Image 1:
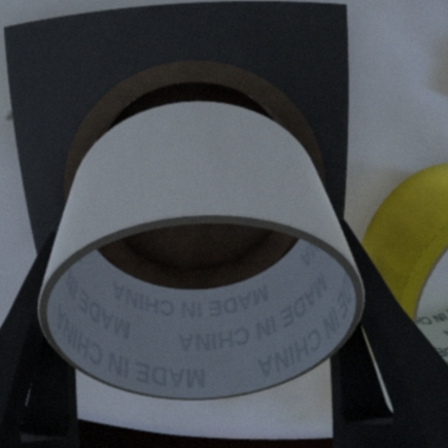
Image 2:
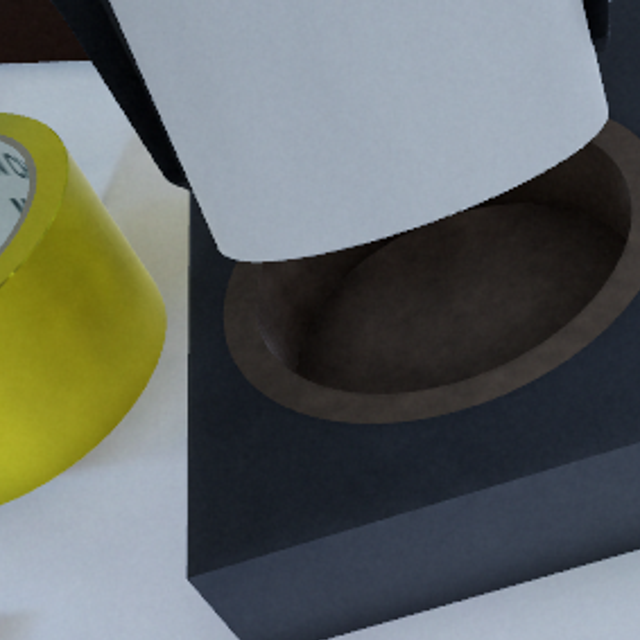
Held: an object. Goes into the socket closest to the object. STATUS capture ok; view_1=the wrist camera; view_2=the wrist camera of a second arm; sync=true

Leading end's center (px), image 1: [196, 216]
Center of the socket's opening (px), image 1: [195, 197]
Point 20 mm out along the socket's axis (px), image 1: [196, 217]
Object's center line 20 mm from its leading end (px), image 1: [199, 262]
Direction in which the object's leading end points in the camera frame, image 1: [-0.04, -0.66, 0.75]
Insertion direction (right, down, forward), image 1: [-0.03, -0.34, 0.94]
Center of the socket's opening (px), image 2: [436, 247]
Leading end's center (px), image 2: [409, 176]
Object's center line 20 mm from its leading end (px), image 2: [374, 68]
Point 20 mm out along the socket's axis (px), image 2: [405, 165]
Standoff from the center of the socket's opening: 17.2 mm
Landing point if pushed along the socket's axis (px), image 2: [436, 245]
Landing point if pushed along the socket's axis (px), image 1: [195, 199]
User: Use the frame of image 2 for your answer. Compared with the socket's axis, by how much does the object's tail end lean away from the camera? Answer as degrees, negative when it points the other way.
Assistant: 21
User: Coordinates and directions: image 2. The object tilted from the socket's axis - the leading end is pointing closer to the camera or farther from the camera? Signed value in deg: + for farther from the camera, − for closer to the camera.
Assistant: -21
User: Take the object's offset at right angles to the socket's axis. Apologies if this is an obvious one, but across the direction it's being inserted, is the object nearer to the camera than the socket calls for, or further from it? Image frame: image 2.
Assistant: further
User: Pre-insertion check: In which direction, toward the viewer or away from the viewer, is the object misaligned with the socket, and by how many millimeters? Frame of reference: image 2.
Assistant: Away from the viewer, 0.6 mm
